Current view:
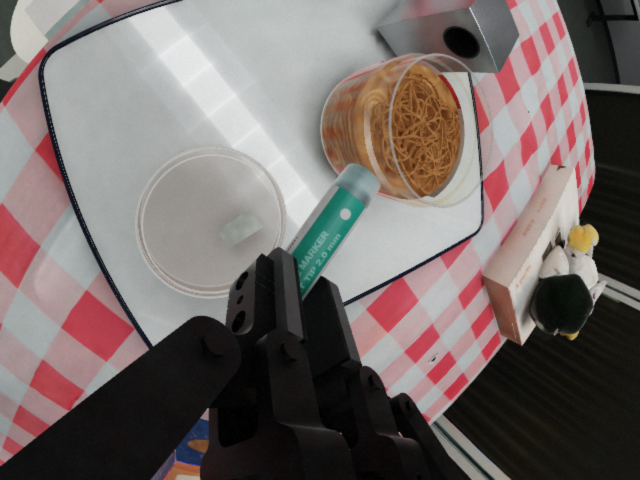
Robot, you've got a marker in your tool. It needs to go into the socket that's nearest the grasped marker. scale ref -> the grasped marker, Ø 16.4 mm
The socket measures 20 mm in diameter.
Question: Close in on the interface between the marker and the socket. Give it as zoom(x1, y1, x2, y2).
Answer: zoom(200, 0, 590, 390)
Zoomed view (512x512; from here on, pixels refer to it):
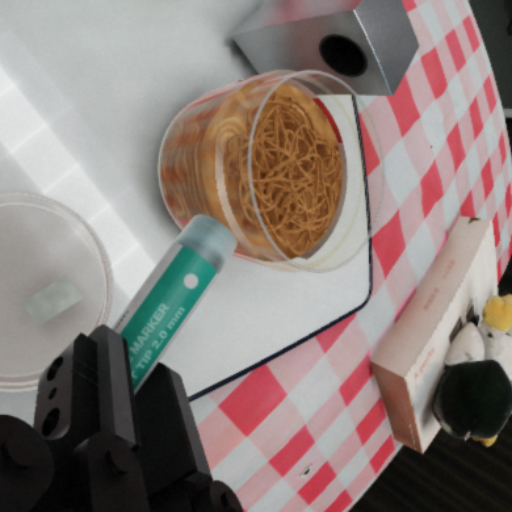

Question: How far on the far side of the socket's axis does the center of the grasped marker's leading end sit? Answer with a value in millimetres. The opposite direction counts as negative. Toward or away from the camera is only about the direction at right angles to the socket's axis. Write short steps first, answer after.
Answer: Leading end at [217, 228], socket at [342, 56]
Gap along the axis ≈ 100.5 mm
Pushed straight in, it lands at [352, 43]
Its miss has a component of 16.1 px nearer to the camera
Scale that way ≈ 1.65 px/mm
Offset = 16.1 / 1.65 = 9.8 mm
Answer: -9.8

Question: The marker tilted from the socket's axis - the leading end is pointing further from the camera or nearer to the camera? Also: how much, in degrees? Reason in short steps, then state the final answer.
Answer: If it were straight, the marker would be seen about 75° from end-on
It's seen about 70° from end-on
Its back end leans 75 - 70 = 5° nearer to the camera, so its leading end points further from the camera
Answer: further, 5°
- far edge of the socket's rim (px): [333, 68]
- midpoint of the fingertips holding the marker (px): [119, 386]
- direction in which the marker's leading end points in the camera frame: [0.58, -0.81, 0.07]
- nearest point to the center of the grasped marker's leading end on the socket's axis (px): [211, 234]
